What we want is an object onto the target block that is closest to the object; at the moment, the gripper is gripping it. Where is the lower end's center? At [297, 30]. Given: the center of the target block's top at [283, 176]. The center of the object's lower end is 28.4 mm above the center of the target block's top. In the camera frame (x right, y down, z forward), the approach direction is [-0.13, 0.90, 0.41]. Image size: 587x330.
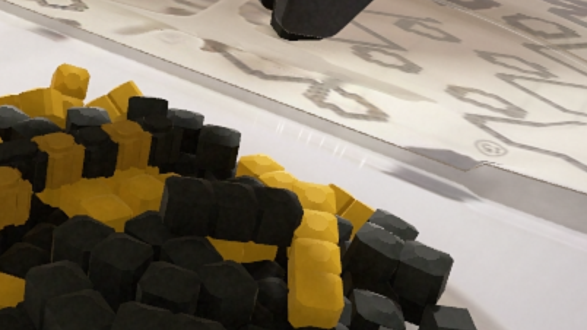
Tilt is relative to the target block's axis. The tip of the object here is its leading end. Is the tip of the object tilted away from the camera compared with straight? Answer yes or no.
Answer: yes

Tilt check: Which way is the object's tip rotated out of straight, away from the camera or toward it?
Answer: The tip is rotated 4.0° away from the camera.

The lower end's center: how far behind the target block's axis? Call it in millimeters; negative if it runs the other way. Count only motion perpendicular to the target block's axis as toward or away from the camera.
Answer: 2.9

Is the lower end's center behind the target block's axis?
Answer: yes

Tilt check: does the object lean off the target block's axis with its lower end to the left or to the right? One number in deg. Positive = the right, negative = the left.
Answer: 2.4

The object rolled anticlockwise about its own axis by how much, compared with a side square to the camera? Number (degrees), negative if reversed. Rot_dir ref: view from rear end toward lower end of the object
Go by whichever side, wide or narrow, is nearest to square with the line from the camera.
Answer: 22.7

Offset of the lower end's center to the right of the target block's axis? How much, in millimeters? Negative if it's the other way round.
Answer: -3.4

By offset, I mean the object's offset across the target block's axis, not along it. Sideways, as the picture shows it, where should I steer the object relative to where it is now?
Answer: Further right

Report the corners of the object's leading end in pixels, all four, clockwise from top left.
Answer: [268, 21], [311, 21], [327, 40], [282, 40]

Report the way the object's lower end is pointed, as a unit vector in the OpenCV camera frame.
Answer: [-0.08, 0.88, 0.46]

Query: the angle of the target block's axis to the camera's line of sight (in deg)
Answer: 61.8°

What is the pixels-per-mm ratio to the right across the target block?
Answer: 5.3

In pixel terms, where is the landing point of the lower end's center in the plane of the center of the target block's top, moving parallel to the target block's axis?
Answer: [267, 166]
